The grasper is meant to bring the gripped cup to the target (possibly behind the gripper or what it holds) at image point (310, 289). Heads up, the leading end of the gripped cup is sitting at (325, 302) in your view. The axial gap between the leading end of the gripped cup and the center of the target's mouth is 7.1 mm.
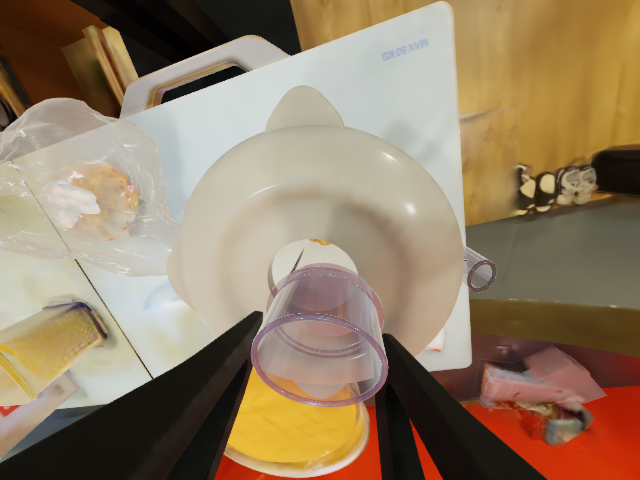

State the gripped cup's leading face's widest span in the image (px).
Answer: 94
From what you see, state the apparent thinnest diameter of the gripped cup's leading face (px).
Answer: 73
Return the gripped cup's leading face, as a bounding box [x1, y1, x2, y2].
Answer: [280, 262, 373, 336]
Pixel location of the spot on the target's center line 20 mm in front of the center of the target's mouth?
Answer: (302, 318)
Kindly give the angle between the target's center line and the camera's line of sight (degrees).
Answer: 33
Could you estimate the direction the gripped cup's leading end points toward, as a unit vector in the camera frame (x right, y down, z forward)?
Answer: [0.11, -0.44, 0.89]
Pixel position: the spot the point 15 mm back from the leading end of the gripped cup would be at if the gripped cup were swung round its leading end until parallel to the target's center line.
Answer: (322, 327)
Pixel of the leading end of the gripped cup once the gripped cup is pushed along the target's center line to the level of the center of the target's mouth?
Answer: (326, 293)
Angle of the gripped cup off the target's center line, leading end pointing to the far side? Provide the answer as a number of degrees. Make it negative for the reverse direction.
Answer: -7
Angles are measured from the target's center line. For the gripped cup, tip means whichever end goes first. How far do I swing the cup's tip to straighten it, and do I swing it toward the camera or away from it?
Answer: 7°, away from the camera
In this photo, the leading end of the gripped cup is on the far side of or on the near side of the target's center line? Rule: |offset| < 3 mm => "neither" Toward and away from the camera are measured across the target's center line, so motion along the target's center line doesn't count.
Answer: neither
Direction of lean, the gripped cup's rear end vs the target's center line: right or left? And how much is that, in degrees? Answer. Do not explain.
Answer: 0°
